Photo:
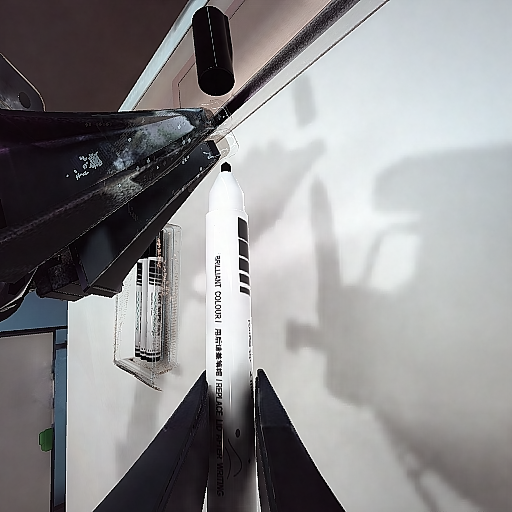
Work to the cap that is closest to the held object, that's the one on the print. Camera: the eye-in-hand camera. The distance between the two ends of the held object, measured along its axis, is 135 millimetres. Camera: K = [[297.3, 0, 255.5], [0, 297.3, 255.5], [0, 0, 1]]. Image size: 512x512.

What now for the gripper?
Tilt the held object's tail end 5.2° right, pivoting on its leading end. Move the held object 2.1 mm toward the camera. Then push it straight in.
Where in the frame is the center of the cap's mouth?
[216, 82]
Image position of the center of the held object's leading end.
[225, 161]
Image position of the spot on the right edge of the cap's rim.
[233, 81]
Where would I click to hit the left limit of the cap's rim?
[200, 84]
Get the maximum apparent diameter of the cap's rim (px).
33 px
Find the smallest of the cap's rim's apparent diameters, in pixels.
26 px
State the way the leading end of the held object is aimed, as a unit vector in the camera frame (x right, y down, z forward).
[-0.04, -0.97, 0.23]
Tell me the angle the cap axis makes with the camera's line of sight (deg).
46.2°
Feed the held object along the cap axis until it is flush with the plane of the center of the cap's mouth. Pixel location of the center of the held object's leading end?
[216, 86]
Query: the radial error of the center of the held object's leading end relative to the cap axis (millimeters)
2.1 mm
